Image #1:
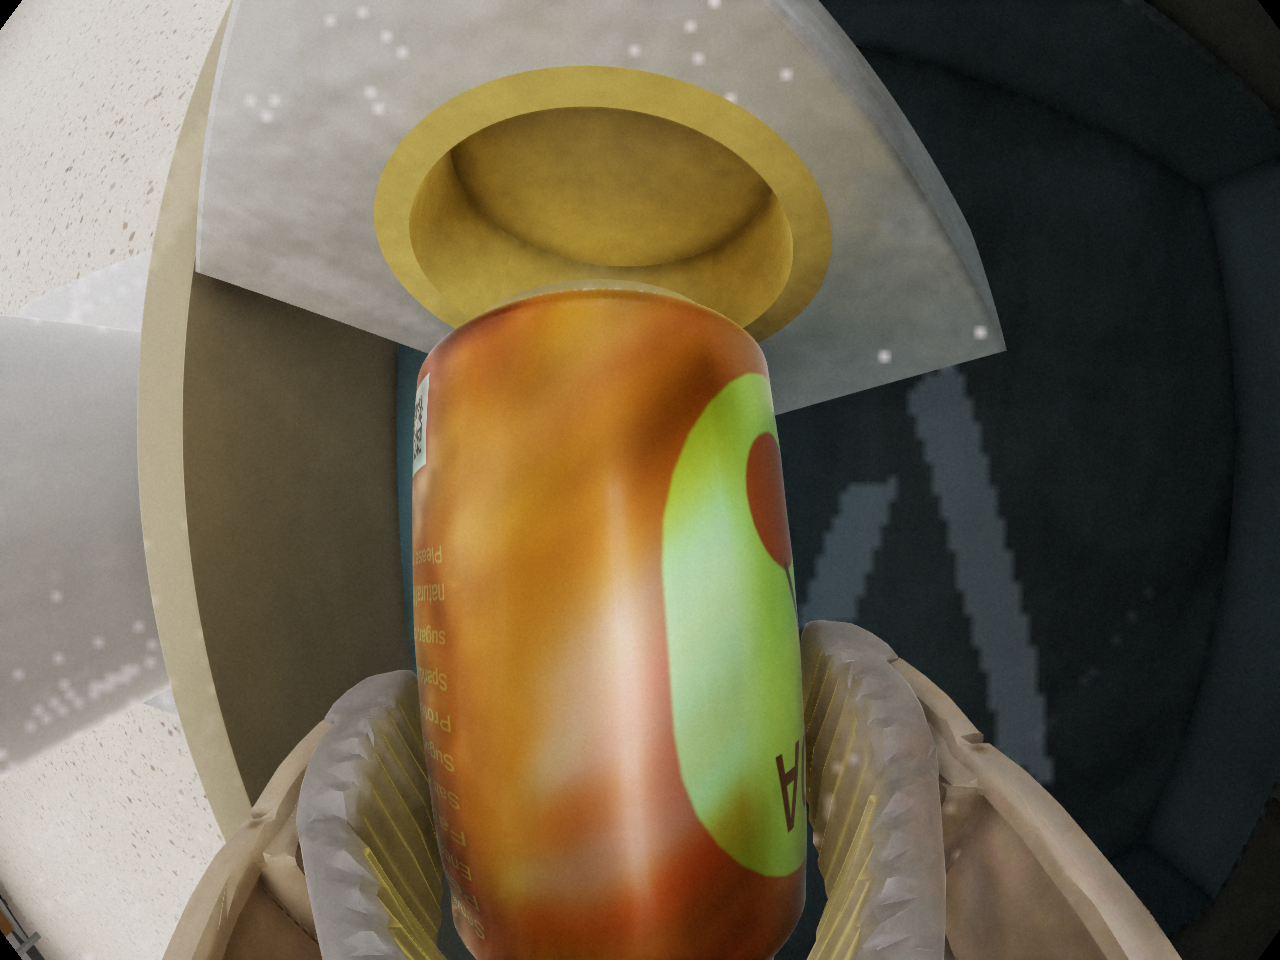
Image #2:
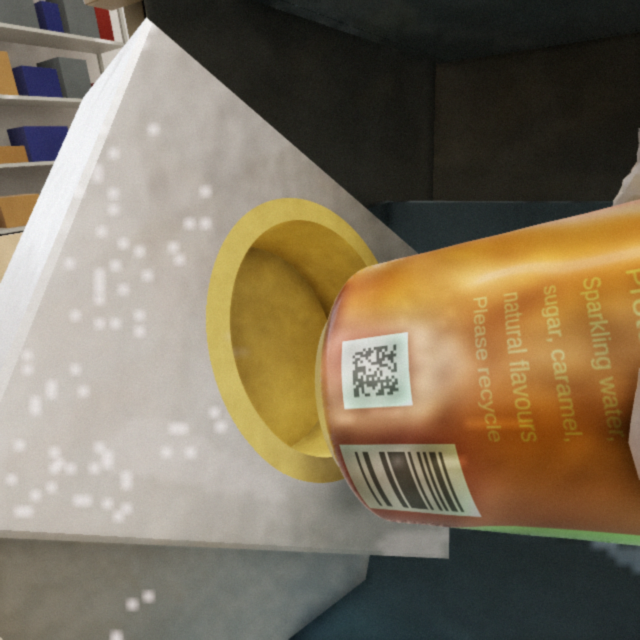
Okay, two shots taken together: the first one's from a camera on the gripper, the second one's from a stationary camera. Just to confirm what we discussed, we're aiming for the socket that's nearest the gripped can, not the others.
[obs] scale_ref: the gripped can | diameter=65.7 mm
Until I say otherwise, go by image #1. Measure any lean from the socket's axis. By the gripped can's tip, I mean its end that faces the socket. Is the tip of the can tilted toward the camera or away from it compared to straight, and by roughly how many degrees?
Toward the camera, 3°
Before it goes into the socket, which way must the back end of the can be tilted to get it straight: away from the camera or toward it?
The back end must be tilted 3° toward the camera.
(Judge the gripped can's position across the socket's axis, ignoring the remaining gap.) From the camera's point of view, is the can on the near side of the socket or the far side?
The far side.
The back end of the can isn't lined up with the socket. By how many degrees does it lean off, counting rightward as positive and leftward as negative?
+8°
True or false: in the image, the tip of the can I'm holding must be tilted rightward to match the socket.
True
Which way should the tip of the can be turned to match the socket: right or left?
Right
